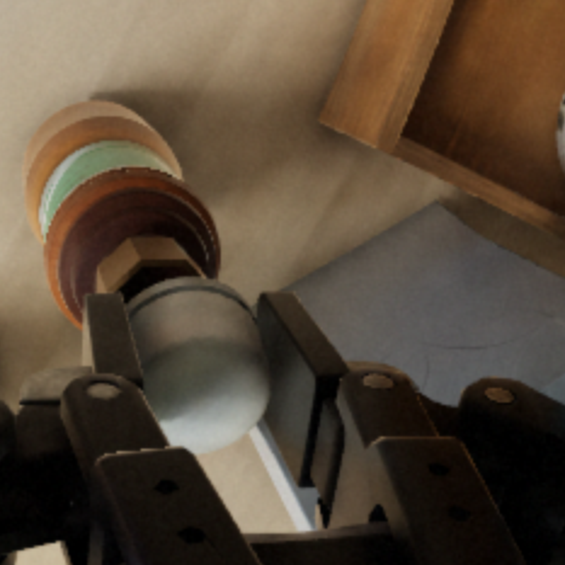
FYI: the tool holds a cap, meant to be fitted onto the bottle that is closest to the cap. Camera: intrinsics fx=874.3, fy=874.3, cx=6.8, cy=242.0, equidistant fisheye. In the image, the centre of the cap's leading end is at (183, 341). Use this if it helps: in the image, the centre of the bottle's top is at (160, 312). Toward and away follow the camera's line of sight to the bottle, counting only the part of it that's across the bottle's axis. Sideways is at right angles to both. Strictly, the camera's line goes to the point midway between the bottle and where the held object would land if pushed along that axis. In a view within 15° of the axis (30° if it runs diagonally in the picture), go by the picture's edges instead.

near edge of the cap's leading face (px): (152, 284)
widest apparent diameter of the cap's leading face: 150 px
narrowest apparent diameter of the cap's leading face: 121 px
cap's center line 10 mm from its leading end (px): (191, 371)
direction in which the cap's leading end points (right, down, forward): [0.01, -0.47, 0.88]
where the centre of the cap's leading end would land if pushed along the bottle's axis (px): (174, 324)

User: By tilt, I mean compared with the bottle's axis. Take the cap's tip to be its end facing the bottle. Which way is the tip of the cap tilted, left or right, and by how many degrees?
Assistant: Right, 7 degrees

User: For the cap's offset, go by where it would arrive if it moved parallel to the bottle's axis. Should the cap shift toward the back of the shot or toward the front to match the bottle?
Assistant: Toward the front

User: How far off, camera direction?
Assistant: 4 mm too far from the camera.

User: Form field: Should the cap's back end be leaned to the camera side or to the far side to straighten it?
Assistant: The back end should be leaned 10° to the camera side.

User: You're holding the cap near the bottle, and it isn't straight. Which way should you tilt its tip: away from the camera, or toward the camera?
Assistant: away
